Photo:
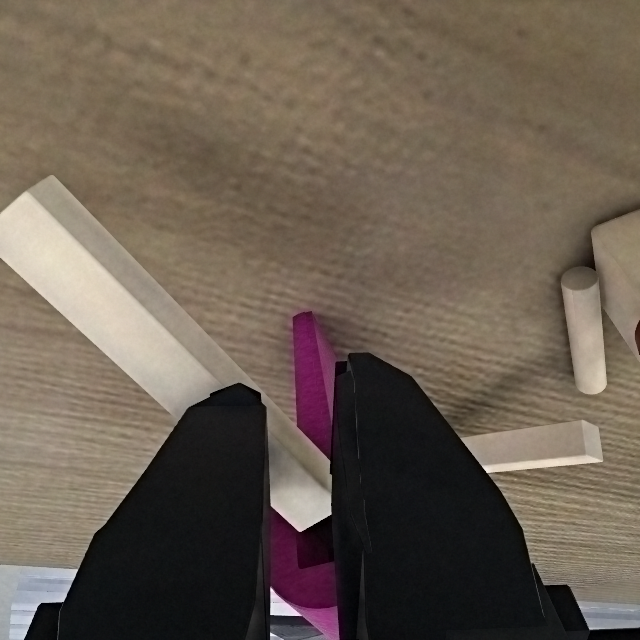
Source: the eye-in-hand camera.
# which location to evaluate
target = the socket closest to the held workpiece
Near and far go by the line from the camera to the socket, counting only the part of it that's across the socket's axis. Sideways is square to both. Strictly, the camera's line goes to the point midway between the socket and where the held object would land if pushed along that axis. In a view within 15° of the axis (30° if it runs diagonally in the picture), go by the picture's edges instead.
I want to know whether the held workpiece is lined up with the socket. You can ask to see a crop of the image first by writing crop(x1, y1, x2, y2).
crop(240, 400, 420, 580)
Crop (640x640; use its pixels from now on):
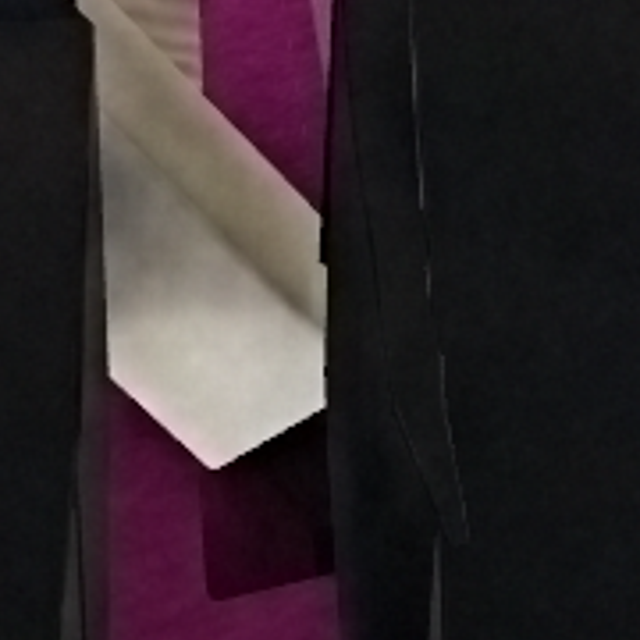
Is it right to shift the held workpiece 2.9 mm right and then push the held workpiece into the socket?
Not yet. That move goes the wrong way. Swing the held workpiece's rear end 6 degrees right and 22 degrees to the near side, pivoting on its leading end. Roll it 6 degrees clockwise, as seen from its rear end. Move the held workpiece 2.9 mm left. Then push it straight in.
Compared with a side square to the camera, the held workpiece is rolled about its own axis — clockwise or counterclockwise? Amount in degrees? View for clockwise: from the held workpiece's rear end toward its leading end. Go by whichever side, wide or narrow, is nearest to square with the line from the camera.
29 degrees clockwise
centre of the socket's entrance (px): x=302, y=467
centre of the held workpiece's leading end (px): x=285, y=357
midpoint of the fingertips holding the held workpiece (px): x=212, y=129
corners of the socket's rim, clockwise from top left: x=192, y=391, x=391, y=337, x=423, y=551, x=207, y=605
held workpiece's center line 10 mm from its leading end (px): x=165, y=240
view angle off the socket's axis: 30 degrees
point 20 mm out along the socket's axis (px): x=159, y=296
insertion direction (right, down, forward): [0.34, 0.65, 0.68]
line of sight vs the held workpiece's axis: 54 degrees
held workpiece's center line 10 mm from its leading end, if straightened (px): x=214, y=266
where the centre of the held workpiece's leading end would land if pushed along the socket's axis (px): x=338, y=425
